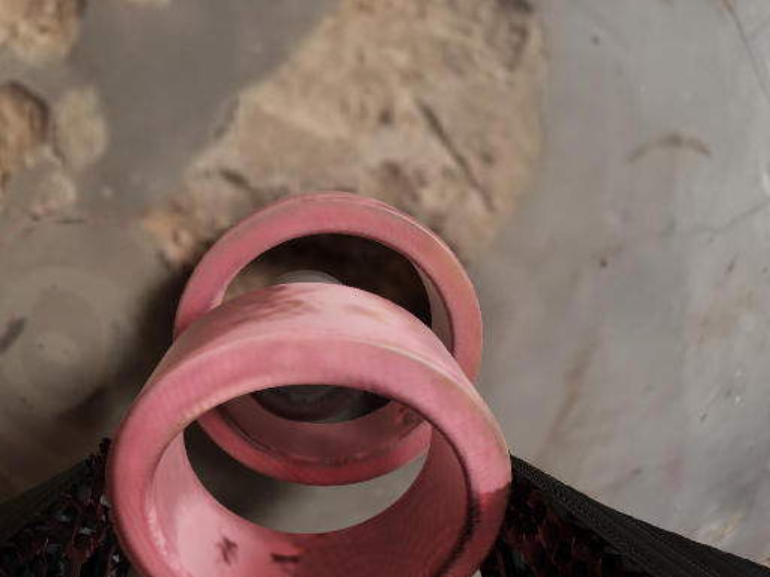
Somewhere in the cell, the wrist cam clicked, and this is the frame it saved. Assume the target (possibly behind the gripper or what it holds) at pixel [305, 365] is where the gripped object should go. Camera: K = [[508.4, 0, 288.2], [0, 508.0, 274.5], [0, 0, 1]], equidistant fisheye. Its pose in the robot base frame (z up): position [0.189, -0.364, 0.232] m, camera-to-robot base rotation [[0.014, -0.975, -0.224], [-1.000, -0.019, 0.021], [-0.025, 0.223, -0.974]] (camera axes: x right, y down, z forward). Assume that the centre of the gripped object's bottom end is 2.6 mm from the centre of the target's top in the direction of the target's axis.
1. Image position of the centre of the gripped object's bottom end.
(307, 439)
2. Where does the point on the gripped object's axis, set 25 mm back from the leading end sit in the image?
(308, 513)
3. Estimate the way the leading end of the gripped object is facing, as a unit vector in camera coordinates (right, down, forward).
[0.03, -0.23, 0.97]
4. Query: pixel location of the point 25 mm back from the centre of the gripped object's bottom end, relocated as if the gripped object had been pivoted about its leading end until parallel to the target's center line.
(308, 513)
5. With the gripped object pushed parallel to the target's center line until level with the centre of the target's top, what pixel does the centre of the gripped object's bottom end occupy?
(307, 433)
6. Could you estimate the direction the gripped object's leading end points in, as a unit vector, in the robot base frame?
[0.00, 0.00, -1.00]
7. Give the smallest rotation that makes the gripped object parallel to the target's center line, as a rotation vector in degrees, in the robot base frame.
[0, 0, 0]
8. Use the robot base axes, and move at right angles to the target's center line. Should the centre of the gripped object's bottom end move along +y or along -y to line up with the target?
+y
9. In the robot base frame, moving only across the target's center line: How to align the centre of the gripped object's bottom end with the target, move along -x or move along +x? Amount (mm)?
+x, 16.5 mm
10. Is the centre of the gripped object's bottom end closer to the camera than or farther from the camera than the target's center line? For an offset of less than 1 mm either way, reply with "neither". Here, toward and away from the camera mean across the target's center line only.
Farther
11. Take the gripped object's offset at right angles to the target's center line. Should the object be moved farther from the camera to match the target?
No
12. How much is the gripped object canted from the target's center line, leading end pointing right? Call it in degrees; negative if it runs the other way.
0
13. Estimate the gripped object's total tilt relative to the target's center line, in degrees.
0°
